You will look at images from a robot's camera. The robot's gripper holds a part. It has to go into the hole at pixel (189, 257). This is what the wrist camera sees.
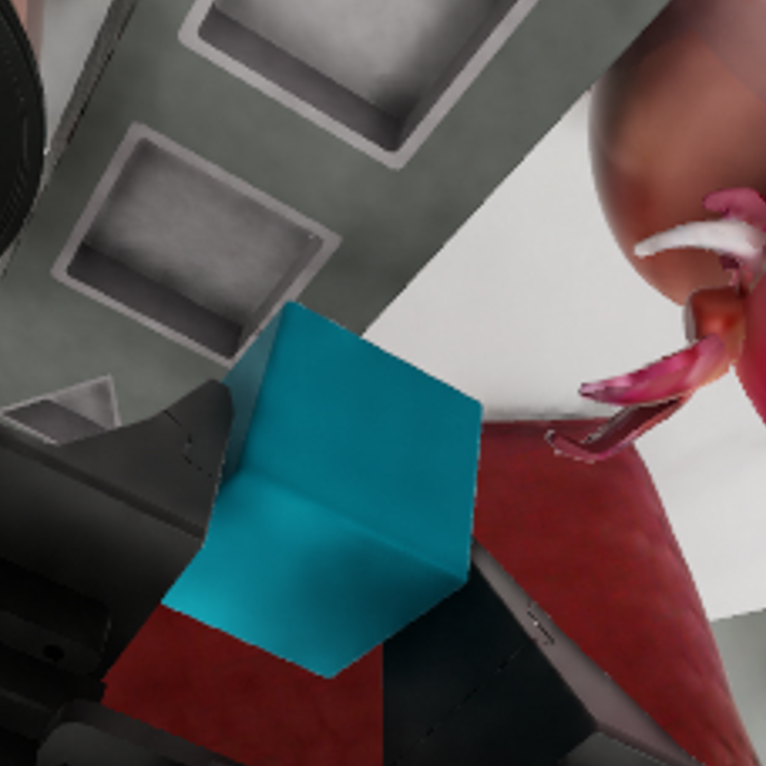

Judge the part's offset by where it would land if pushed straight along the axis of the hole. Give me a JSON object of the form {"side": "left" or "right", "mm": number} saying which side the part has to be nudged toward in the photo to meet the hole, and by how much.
{"side": "left", "mm": 36.2}
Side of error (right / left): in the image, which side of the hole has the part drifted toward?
Right
